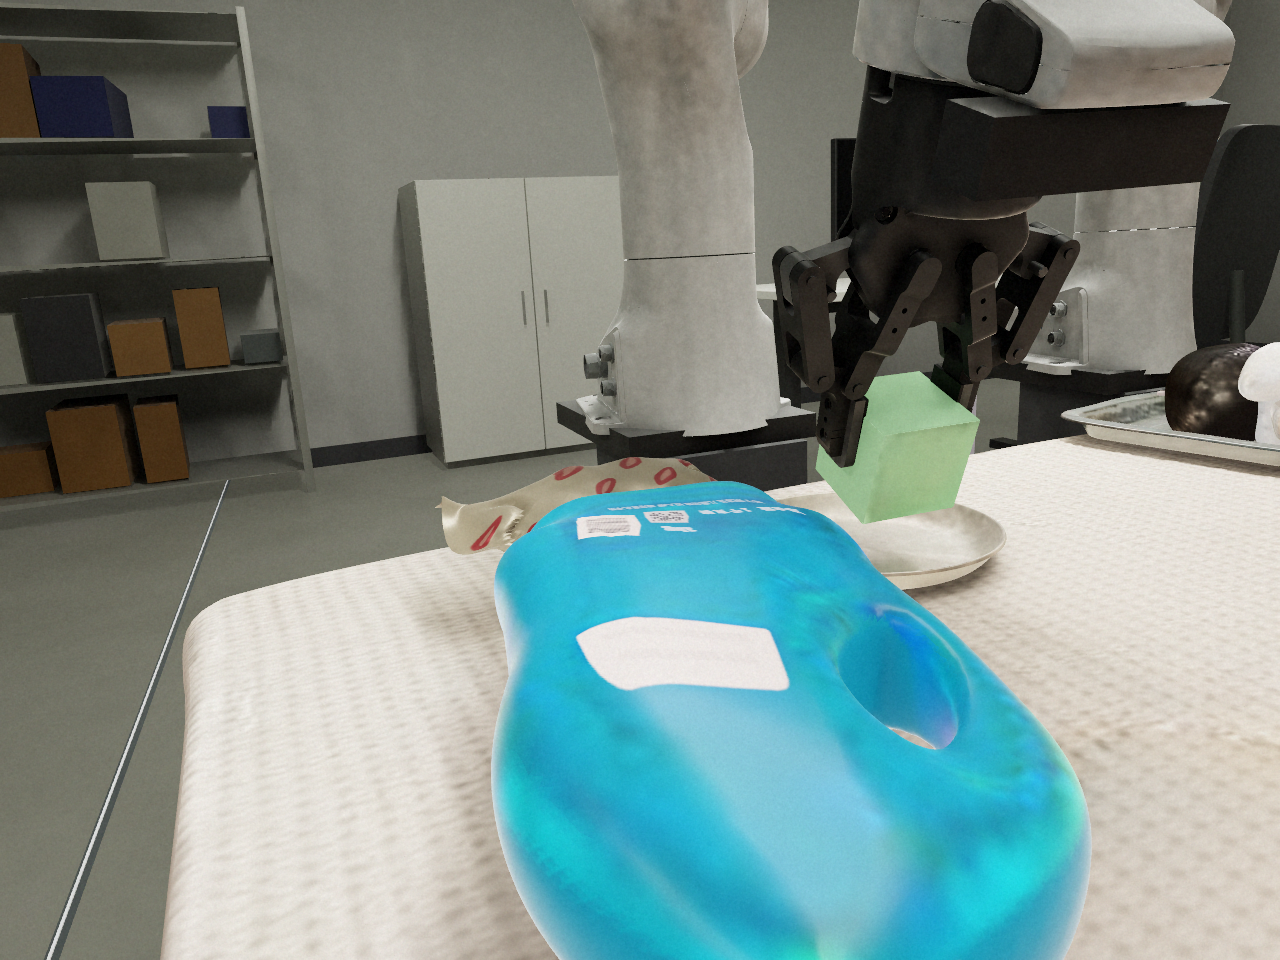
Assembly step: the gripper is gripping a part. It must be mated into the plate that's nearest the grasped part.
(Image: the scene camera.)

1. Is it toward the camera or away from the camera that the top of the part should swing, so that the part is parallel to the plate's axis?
away

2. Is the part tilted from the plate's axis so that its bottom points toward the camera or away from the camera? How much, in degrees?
away, 18 degrees

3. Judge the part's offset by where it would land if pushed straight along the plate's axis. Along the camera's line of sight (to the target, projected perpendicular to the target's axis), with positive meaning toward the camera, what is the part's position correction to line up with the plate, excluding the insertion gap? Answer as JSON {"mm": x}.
{"mm": -16}

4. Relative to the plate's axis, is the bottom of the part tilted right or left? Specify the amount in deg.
left, 9 degrees
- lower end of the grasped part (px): (882,488)
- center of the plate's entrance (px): (862,526)
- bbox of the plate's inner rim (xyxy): [732, 491, 1002, 571]
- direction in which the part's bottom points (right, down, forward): [-0.03, 0.83, 0.56]
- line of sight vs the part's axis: 57 degrees
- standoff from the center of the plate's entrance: 25 mm
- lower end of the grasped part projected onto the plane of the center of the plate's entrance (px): (881,536)
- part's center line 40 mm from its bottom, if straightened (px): (883,408)
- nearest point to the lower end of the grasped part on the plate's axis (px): (862,479)
